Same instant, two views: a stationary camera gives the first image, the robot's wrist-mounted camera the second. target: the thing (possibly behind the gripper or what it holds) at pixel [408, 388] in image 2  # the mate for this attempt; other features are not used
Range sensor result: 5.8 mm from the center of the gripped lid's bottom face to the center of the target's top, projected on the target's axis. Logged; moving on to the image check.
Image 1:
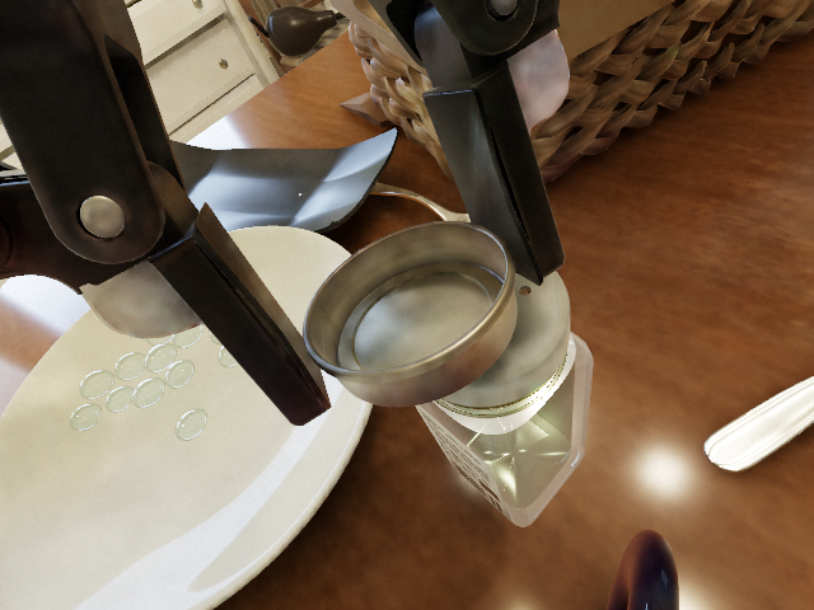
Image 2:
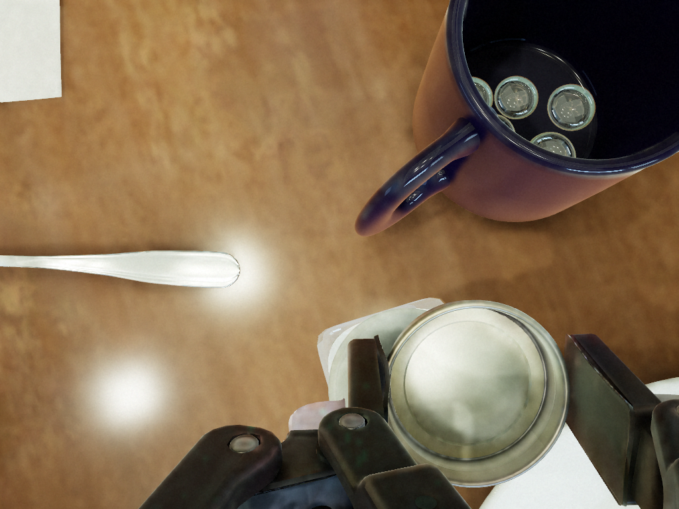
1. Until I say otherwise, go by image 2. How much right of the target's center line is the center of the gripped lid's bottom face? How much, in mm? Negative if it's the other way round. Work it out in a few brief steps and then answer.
Leading end at (466, 382), target at (408, 388)
Gap along the axis ≈ 5.8 mm
Pushed straight on, it lands at (462, 380)
Its miss has a component of 53.8 px right
Scale that way ≈ 3.96 px/mm
Offset = 53.8 / 3.96 = 13.6 mm
So: 13.6

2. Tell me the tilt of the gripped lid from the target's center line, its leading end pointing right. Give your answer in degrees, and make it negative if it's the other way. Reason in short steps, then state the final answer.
Leading end at (466, 382)
10 mm back along its center line: (474, 394)
If it were straight, that would be at (474, 385)
The difference has a component of 0.3 px right
At about 4.35 px/mm, that's 0.3 / 4.35 = 0.1 mm
Its tail end leans asin(0.1 / 10) = 1° that way, so its leading end points left
So: -1

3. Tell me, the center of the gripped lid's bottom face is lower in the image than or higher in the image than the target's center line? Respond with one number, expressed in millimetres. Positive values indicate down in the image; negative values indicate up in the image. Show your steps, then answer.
Leading end at (466, 382), target at (408, 388)
Gap along the axis ≈ 5.8 mm
Pushed straight on, it lands at (462, 380)
Its miss has a component of 8.3 px up in the image
Scale that way ≈ 4.02 px/mm
Offset = 8.3 / 4.02 = 2.1 mm
So: -2.1

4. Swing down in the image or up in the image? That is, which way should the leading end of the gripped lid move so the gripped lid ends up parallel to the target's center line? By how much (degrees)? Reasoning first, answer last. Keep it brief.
Leading end at (466, 382)
10 mm back along its center line: (474, 394)
If it were straight, that would be at (474, 385)
The difference has a component of 8.7 px down in the image
At about 4.41 px/mm, that's 8.7 / 4.41 = 2.0 mm
Its tail end leans asin(2.0 / 10) = 12° that way, so its leading end points up in the image
So: down, 12°
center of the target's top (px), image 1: (474, 304)
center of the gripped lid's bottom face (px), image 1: (421, 325)
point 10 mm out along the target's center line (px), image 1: (467, 275)
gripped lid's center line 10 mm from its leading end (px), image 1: (403, 291)
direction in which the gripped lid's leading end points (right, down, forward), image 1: [0.36, 0.71, 0.61]
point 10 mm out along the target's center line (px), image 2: (412, 392)
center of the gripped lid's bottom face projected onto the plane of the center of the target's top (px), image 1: (427, 340)

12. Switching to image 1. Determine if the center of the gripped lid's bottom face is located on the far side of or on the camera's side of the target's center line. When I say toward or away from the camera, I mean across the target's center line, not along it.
camera's side
